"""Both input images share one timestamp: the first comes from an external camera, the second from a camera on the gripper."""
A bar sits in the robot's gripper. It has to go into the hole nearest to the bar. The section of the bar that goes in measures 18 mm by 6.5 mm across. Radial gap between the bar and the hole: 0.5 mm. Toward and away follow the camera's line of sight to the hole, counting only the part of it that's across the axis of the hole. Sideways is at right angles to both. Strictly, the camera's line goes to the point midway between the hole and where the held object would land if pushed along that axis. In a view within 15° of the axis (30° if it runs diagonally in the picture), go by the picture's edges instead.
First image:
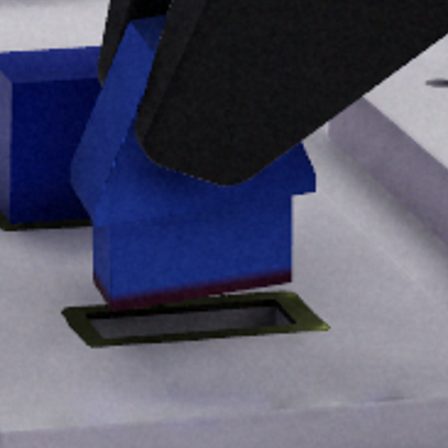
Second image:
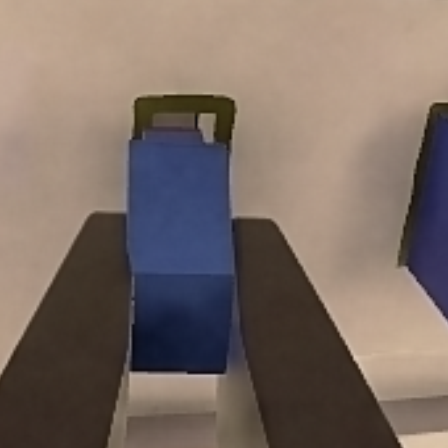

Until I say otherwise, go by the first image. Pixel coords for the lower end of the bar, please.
(192, 282)

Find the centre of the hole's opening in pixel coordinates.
(190, 318)

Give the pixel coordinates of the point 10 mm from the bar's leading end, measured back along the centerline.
(191, 188)

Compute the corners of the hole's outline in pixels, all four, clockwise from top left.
(82, 313), (276, 298), (299, 324), (102, 339)

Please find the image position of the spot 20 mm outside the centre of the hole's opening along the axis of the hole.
(195, 119)

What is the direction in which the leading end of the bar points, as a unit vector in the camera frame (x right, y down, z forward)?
[0.04, 0.86, 0.50]

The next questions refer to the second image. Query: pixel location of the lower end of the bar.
(171, 204)

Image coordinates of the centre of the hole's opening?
(178, 191)

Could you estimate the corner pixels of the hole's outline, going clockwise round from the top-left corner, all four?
(152, 111), (218, 112), (202, 263), (141, 264)

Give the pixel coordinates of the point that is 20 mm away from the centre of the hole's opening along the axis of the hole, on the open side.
(216, 281)

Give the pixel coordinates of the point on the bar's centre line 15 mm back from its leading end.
(175, 264)

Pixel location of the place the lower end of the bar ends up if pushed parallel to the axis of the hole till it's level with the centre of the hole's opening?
(164, 187)

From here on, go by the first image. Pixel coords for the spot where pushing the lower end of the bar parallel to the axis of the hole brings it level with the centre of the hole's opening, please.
(191, 324)

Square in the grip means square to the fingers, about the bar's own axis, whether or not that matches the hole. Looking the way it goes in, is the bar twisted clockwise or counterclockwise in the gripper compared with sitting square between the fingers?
It's twisted counterclockwise in the gripper.

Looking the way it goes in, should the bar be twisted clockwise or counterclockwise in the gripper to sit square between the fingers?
It should be twisted clockwise in the gripper.

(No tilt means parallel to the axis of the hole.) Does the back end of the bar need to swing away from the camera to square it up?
Yes

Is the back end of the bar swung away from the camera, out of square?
No

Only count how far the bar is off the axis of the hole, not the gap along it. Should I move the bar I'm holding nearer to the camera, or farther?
I should move it farther.

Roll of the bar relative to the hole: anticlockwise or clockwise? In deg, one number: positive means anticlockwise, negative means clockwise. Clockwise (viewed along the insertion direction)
3

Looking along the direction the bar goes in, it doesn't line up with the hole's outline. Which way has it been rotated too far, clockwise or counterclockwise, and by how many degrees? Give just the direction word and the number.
counterclockwise 3

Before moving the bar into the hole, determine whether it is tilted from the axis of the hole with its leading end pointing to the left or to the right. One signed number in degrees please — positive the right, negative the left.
1

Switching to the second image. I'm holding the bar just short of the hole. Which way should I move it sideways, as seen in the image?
Right.

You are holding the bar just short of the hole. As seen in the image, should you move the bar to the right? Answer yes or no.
Yes
